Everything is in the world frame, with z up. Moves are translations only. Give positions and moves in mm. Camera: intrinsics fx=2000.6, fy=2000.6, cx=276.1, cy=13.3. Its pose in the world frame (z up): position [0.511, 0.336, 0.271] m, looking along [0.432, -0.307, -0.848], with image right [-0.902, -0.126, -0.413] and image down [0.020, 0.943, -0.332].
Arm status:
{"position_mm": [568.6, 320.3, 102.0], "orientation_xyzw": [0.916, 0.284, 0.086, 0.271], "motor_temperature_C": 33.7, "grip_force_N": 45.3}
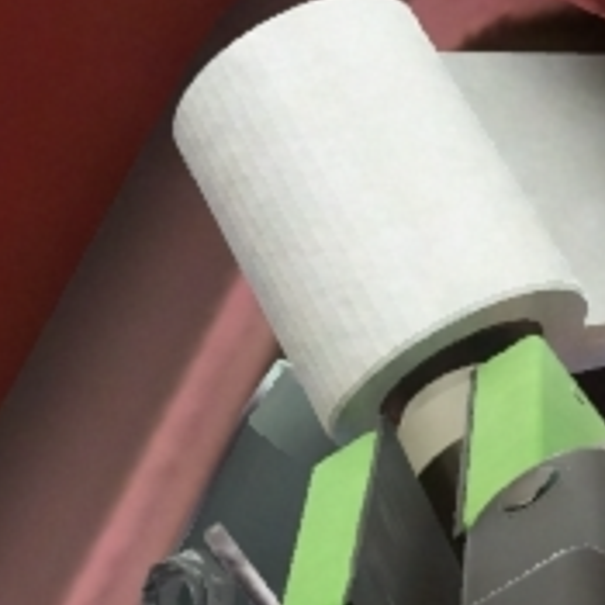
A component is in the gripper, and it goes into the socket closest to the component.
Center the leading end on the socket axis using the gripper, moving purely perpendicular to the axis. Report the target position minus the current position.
[-0.8, -0.6, -2.7]
